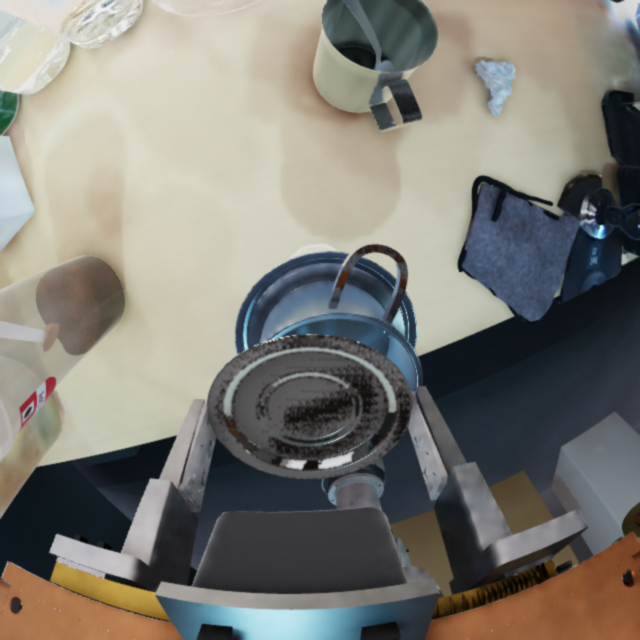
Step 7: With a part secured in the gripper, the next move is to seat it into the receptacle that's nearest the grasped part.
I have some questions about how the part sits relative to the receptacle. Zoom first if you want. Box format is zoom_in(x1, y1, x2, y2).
zoom_in(160, 270, 500, 610)
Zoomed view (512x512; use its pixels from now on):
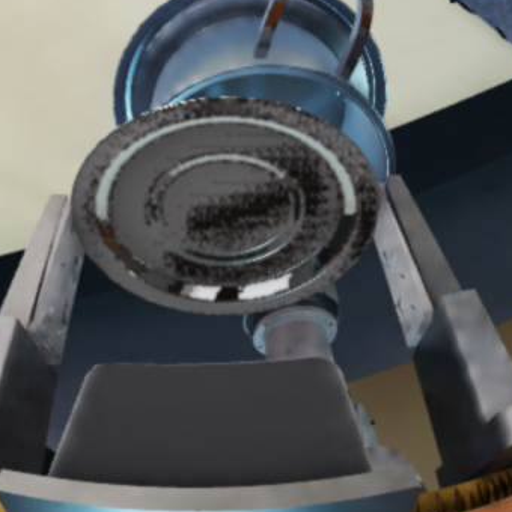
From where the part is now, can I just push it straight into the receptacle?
No. Tilt the part's tail end 6° toward the camera, pivoting on its leading end. Shift the part 10 mm right. Then slide it straight in.
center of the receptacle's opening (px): (264, 191)
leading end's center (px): (225, 209)
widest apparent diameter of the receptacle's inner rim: 248 px
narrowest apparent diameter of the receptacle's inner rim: 199 px
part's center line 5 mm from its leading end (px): (226, 223)
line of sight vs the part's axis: 45°
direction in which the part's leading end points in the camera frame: [-0.04, -0.48, 0.87]
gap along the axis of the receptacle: 6 mm
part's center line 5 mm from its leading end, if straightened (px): (226, 222)
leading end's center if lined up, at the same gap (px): (266, 205)
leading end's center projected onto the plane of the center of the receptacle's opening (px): (225, 195)
